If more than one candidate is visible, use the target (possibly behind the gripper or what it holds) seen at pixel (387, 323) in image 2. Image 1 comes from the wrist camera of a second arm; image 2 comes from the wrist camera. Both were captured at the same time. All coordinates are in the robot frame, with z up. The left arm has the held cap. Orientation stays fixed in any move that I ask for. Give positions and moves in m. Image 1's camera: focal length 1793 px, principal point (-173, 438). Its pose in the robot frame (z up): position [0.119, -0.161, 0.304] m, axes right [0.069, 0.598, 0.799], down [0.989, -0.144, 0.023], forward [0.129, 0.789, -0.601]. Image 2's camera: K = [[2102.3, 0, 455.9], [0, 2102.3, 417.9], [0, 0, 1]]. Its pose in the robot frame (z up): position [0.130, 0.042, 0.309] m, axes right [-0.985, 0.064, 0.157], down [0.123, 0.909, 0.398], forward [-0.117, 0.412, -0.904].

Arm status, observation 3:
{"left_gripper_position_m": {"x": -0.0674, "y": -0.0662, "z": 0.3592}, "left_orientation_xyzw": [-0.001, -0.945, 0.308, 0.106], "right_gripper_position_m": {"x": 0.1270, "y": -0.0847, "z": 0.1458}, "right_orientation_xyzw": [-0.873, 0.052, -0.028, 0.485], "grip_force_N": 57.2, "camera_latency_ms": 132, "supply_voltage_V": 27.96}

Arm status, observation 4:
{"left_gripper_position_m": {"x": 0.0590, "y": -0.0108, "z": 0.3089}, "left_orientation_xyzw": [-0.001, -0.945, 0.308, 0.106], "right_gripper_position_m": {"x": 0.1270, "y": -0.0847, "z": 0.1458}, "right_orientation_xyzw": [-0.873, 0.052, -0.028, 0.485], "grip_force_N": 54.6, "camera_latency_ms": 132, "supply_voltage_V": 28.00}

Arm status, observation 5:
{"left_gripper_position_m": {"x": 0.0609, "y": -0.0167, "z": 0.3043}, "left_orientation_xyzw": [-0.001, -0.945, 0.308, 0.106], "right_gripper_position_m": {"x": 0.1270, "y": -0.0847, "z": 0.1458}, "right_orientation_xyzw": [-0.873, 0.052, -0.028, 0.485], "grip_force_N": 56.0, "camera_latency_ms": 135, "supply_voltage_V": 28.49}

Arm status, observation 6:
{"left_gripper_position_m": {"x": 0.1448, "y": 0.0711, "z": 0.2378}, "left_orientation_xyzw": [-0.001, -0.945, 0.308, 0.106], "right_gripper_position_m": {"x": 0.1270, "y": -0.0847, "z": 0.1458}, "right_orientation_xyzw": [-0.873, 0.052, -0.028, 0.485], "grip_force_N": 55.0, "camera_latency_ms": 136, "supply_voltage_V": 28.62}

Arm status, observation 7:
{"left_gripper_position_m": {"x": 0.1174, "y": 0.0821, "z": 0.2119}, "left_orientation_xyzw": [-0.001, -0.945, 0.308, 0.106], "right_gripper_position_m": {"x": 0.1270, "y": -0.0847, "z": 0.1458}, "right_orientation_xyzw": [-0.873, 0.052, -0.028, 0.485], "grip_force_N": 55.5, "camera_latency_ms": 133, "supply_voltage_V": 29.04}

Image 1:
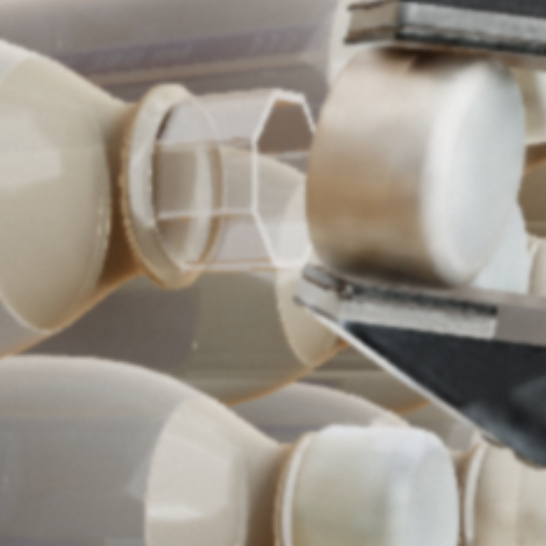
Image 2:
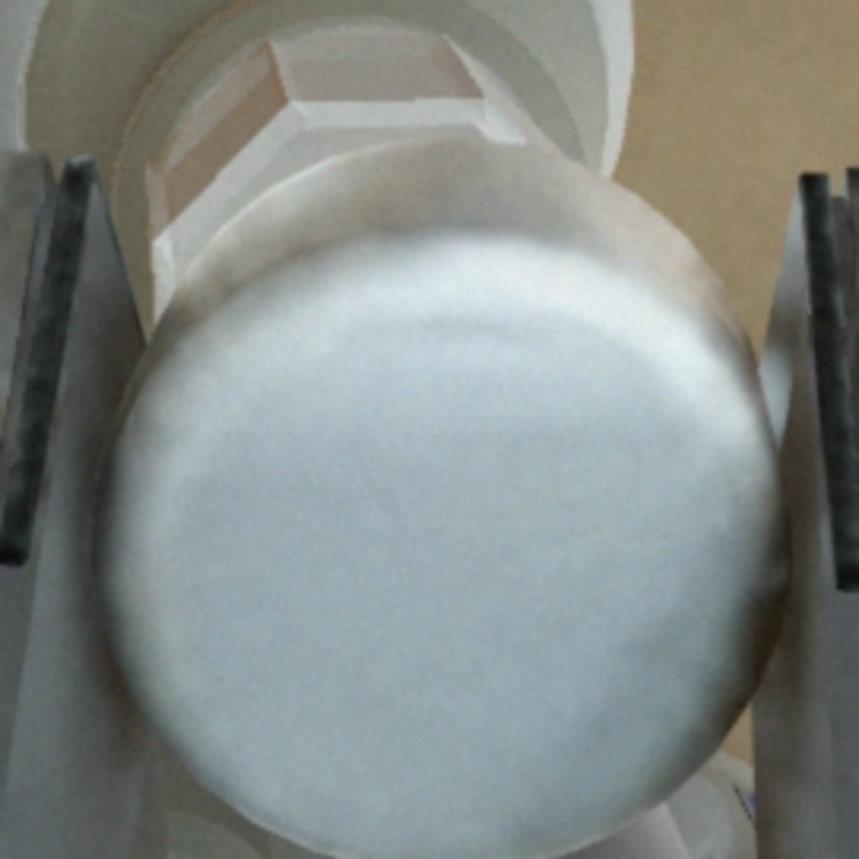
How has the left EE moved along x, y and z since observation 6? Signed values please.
{"x": -0.0274, "y": 0.0110, "z": -0.0259}
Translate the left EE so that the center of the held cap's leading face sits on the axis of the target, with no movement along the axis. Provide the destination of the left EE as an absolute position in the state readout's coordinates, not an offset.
{"x": 0.1193, "y": 0.0788, "z": 0.2119}
